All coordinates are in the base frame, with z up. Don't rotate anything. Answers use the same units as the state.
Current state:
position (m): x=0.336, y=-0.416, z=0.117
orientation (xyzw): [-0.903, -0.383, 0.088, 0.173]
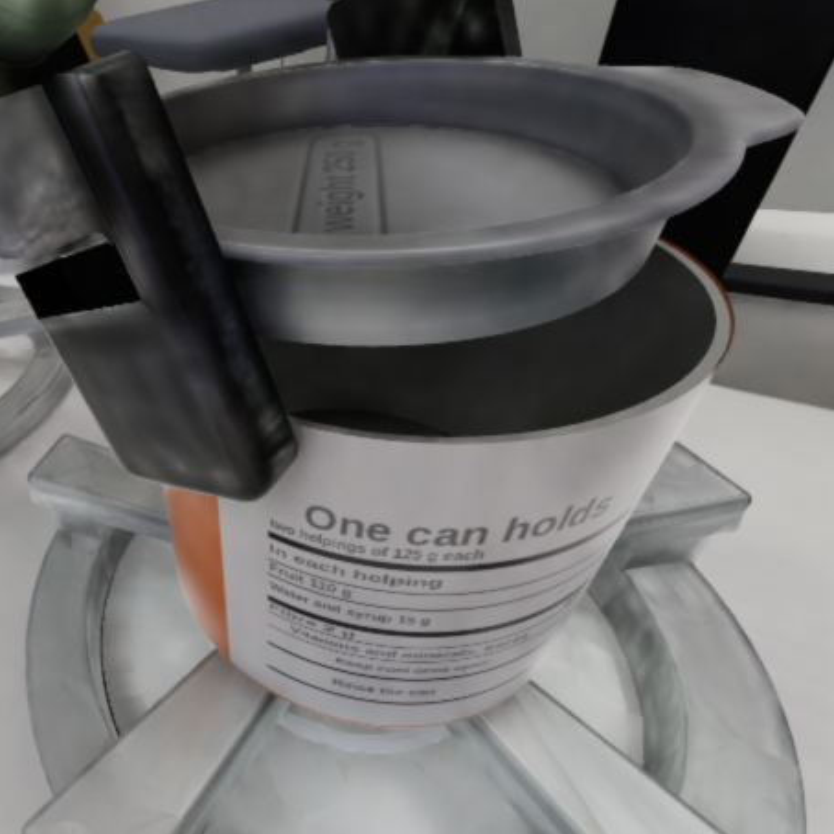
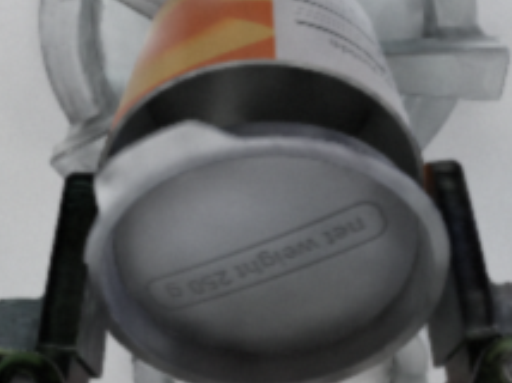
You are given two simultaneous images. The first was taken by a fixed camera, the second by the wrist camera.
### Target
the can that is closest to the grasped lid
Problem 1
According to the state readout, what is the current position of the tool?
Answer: x=0.336, y=-0.416, z=0.117
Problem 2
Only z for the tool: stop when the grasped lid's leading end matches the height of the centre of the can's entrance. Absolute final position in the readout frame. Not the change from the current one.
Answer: x=0.336, y=-0.416, z=0.109
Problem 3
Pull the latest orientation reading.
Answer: [-0.903, -0.383, 0.088, 0.173]
